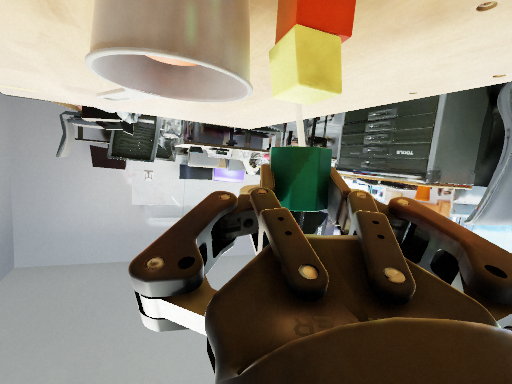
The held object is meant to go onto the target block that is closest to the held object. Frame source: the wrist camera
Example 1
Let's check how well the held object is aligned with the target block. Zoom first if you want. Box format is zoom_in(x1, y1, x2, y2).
zoom_in(210, 80, 390, 260)
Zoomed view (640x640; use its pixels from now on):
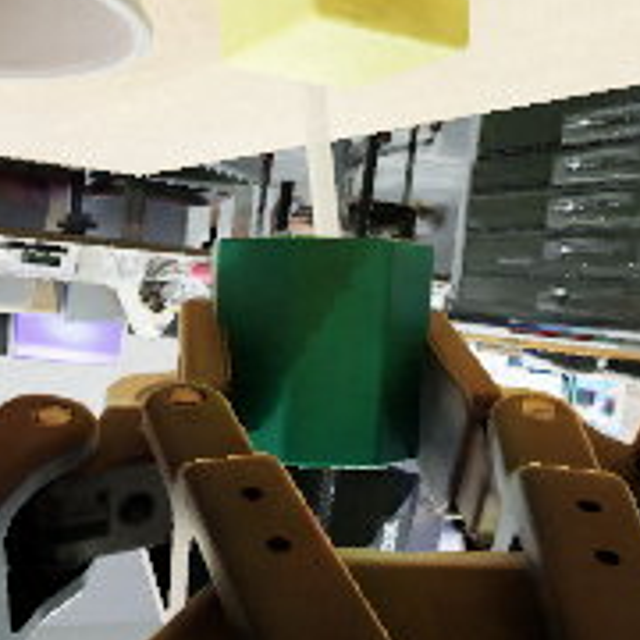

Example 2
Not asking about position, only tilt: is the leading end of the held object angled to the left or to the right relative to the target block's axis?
Left

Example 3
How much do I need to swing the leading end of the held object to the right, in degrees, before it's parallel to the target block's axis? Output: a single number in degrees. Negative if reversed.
3

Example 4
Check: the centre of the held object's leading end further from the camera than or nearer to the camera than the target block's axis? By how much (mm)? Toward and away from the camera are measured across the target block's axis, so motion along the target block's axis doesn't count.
Hard to tell from this view: somewhere between 5.0 mm further and 15.0 mm further. I'd look again from closer, or from another side.

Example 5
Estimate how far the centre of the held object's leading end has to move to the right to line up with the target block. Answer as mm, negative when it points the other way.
-0.3
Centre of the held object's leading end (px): [318, 244]
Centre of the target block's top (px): [336, 62]
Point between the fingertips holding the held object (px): [305, 349]
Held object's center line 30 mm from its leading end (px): [310, 409]
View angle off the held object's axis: 86 deg
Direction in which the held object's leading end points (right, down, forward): [0.03, -0.99, -0.10]
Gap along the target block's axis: 29.5 mm
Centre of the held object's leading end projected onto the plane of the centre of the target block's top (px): [336, 74]
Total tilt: 3 deg
